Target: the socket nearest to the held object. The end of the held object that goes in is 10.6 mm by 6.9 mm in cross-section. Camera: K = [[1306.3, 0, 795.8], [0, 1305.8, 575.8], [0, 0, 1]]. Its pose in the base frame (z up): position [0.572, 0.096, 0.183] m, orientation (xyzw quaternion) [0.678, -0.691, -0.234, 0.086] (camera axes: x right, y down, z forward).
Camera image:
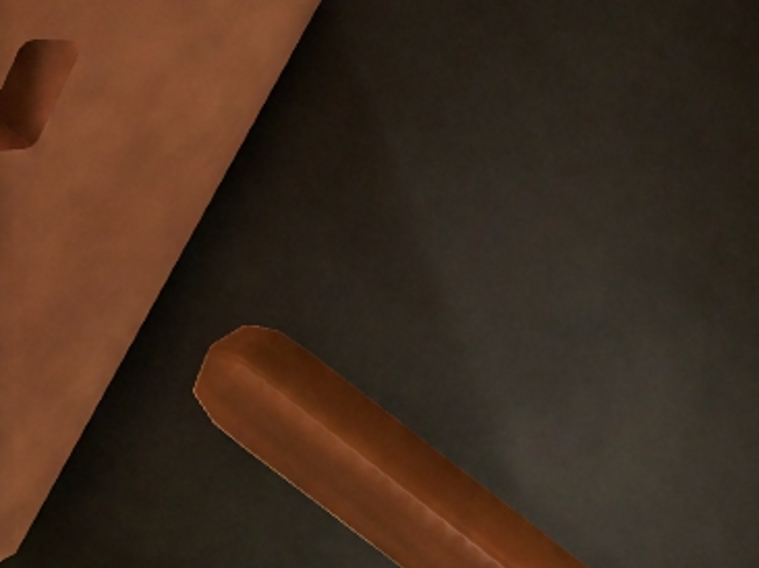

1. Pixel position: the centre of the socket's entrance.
[29, 96]

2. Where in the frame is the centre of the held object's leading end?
[217, 355]

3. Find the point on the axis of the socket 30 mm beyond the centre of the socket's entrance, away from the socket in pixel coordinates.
[313, 316]

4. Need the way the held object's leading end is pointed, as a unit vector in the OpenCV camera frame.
[-0.78, -0.61, -0.13]

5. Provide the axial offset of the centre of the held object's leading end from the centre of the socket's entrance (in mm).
24.0 mm

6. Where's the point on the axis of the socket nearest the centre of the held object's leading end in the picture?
[258, 274]

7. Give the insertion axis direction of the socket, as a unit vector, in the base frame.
[0.66, 0.75, 0.00]

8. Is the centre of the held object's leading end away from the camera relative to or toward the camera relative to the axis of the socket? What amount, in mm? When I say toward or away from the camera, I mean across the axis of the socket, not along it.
Away, 6.4 mm

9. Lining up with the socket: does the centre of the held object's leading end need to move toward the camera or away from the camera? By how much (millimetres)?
Toward, 6.4 mm

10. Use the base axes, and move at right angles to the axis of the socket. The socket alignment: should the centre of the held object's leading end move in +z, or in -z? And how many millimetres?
+z, 0.8 mm

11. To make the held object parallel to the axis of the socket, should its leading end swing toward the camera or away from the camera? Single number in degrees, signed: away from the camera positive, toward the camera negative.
-0.4

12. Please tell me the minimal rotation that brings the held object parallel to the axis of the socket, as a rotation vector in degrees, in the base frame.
[0, 0, 0]

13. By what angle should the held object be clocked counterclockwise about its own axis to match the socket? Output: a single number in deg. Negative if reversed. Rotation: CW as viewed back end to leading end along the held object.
-16.2

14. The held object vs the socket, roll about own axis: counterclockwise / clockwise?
Counterclockwise

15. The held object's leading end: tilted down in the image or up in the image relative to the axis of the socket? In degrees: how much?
Down, 0.3 degrees

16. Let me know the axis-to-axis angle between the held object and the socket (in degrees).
0.5 degrees
